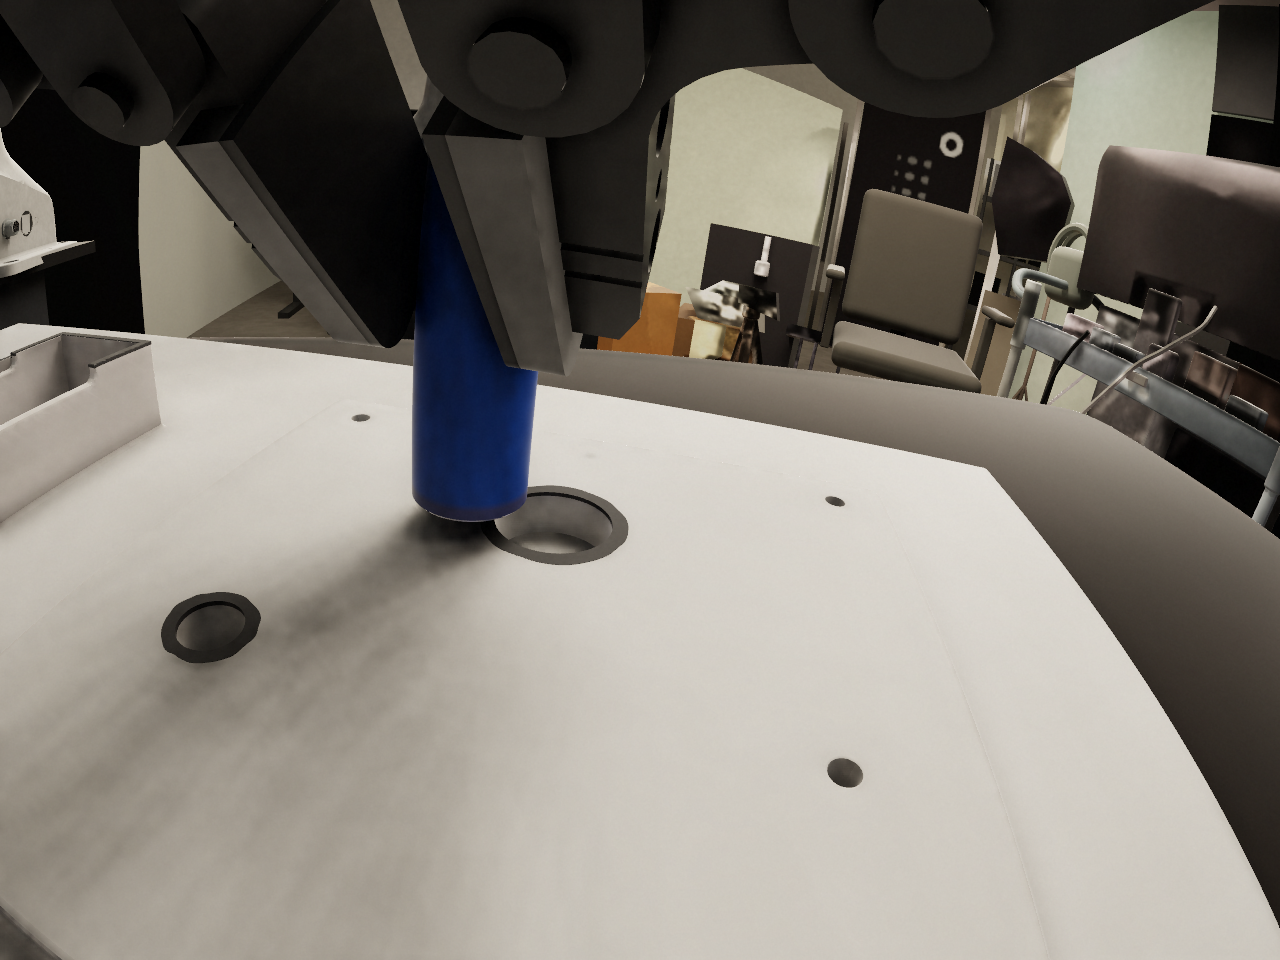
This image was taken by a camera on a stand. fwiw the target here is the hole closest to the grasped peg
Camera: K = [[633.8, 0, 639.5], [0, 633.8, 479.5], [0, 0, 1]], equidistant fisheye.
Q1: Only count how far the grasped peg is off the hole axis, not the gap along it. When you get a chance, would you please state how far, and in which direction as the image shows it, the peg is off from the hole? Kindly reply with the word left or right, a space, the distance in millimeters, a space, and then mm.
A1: left 12.2 mm
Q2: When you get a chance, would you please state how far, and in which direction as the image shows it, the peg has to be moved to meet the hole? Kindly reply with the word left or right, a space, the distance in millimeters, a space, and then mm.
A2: right 12.2 mm
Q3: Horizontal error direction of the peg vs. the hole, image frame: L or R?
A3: L
